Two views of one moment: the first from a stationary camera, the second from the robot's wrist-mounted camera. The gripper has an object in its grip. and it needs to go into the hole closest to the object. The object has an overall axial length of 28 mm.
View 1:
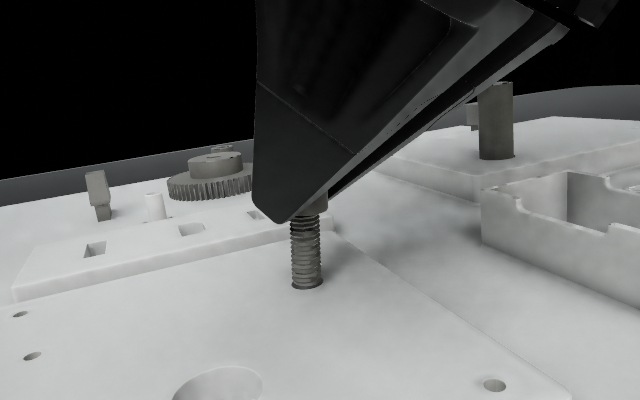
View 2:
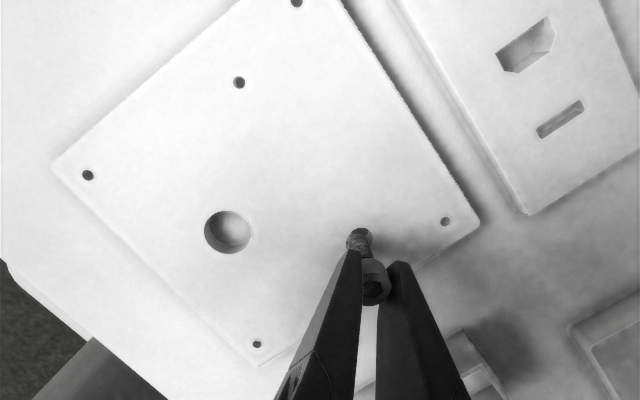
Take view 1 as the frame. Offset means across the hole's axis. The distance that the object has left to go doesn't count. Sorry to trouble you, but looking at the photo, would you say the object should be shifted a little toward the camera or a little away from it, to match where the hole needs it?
away
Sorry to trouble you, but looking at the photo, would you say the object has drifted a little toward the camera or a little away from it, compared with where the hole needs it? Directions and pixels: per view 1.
toward
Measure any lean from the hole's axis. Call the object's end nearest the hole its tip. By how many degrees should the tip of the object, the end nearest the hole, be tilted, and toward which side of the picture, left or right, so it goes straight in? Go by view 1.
5° to the right
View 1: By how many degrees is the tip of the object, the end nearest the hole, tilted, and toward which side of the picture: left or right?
5° to the left
